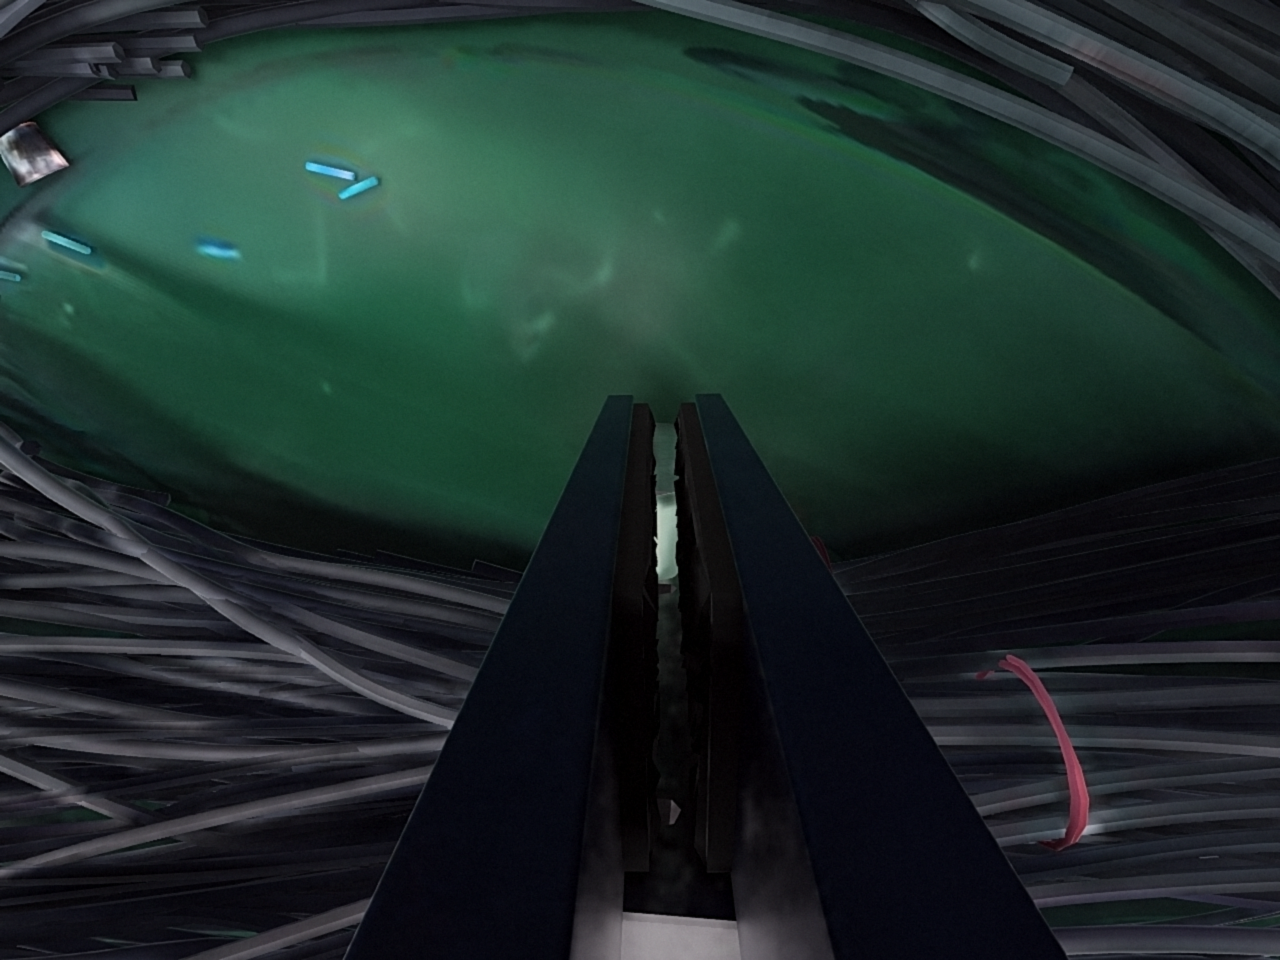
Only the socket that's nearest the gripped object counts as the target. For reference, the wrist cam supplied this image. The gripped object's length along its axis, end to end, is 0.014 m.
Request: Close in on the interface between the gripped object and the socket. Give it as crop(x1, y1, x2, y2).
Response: crop(600, 470, 740, 610)
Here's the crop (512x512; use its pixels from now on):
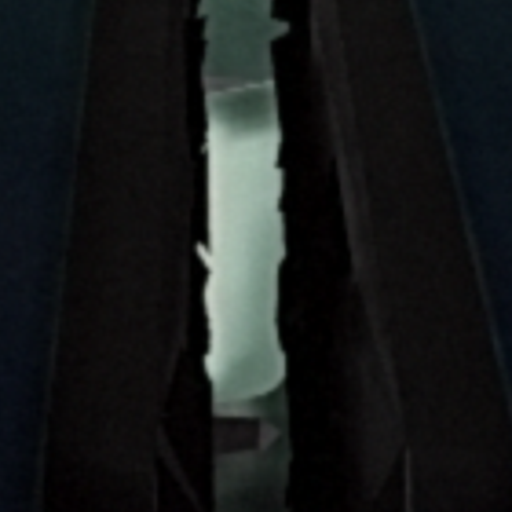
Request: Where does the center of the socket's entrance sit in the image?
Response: [218, 434]
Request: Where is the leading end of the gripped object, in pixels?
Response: [236, 409]
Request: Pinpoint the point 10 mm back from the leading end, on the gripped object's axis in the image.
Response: [238, 184]
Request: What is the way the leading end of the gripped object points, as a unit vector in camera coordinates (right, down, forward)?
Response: [0.00, 0.95, 0.32]
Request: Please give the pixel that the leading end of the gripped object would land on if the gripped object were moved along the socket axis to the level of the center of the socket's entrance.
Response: [235, 411]
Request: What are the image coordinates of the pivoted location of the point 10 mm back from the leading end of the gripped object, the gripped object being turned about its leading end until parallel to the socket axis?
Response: [252, 185]
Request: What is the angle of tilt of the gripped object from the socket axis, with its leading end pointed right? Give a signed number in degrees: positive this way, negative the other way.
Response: 3.2
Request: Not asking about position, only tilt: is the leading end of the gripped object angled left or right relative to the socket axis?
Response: Right
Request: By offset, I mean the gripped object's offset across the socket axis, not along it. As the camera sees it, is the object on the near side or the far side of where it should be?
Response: the far side
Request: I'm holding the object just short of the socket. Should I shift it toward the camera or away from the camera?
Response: I should shift it toward the camera.
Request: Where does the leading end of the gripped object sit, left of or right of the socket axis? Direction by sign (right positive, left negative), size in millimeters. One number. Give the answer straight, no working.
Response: 0.6
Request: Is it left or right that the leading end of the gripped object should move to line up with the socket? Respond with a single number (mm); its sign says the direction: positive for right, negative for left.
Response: -0.6
